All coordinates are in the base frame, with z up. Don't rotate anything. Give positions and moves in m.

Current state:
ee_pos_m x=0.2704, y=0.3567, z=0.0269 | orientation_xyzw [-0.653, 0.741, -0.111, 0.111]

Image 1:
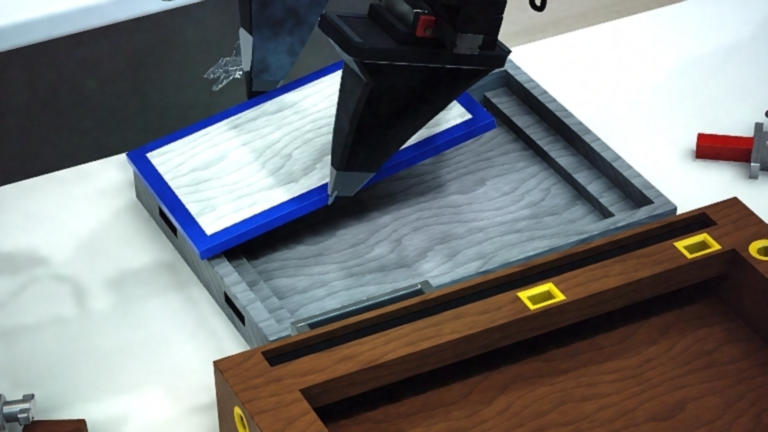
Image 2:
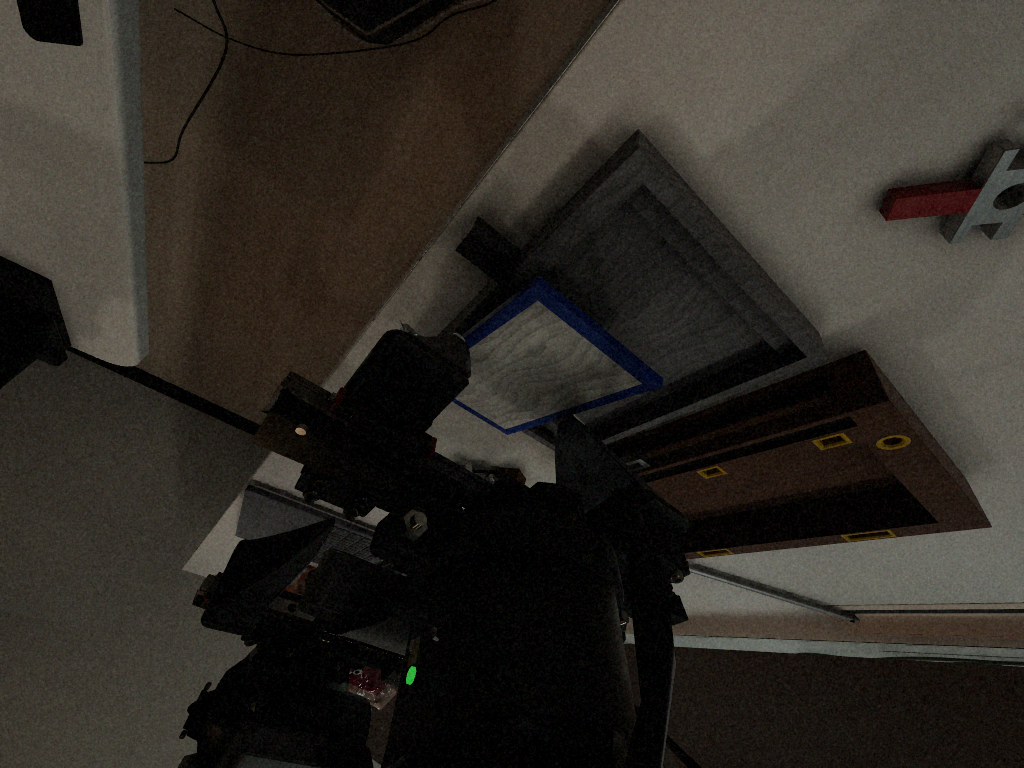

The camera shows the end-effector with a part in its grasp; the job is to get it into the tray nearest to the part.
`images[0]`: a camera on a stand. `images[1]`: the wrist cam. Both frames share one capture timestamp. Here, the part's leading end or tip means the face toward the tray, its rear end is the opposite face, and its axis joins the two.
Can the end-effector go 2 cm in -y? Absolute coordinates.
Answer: x=0.2704, y=0.3367, z=0.0269
